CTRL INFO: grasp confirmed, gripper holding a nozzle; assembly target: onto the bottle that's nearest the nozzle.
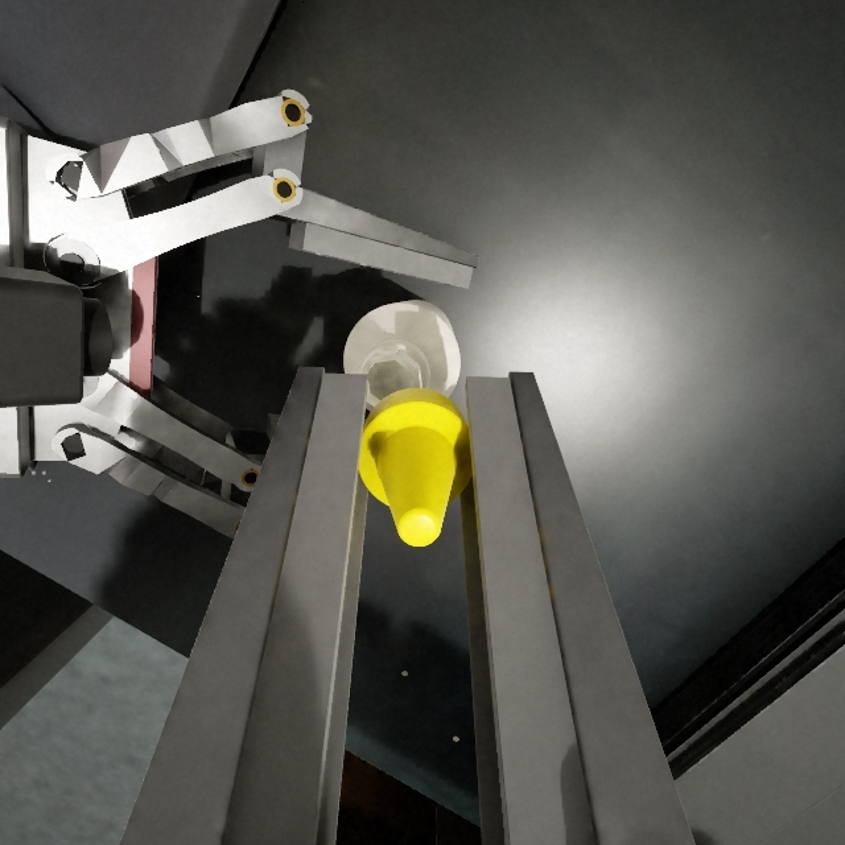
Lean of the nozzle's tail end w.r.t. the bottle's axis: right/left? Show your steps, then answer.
Leading end at (415, 438)
30 mm back along its center line: (418, 514)
If it were straight, that would be at (403, 511)
The difference has a component of 14.7 px right
At about 7.83 px/mm, that's 14.7 / 7.83 = 1.9 mm
Its tail end leans asin(1.9 / 30) = 4° that way, so its leading end points left
So: Right
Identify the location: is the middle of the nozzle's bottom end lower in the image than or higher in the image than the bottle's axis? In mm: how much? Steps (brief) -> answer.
Leading end at (415, 438), bottle at (388, 386)
Gap along the axis ≈ 19.1 mm
Pushed straight on, it lands at (419, 412)
Its miss has a component of 25.5 px toward the bottom of the picture
Scale that way ≈ 4.25 px/mm
Offset = 25.5 / 4.25 = 6.0 mm
So: Lower, 6.0 mm
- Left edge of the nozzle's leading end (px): (363, 438)
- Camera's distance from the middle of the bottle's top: 10.4 cm
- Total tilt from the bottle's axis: 4 degrees
